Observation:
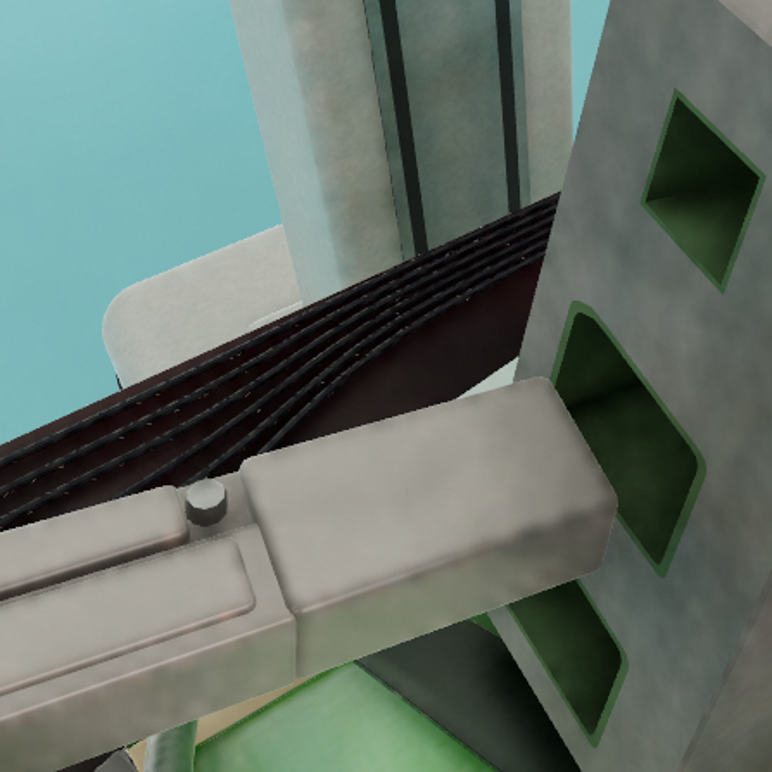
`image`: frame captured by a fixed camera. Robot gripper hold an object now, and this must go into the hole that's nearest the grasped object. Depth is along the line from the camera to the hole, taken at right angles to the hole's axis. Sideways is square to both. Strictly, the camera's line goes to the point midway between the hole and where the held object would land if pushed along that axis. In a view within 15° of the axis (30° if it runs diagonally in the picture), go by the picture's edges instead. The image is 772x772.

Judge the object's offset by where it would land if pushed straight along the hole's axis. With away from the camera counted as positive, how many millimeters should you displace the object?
1 mm
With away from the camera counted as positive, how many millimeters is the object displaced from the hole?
-1 mm
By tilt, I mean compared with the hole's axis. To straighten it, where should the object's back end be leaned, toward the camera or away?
It should be leaned toward the camera.
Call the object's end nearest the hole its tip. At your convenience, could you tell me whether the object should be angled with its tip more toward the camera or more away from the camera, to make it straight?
Away
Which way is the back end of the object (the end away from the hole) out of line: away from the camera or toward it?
Away from the camera
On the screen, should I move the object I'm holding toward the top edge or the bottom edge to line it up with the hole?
top
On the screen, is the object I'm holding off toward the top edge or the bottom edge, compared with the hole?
bottom
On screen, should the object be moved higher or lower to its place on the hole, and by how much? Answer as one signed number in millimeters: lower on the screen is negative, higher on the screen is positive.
+2 mm
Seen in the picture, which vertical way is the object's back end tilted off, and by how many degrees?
Up, 2°
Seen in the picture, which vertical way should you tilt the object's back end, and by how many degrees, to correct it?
Down, 2°
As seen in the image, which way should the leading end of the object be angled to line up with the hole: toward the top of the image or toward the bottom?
top
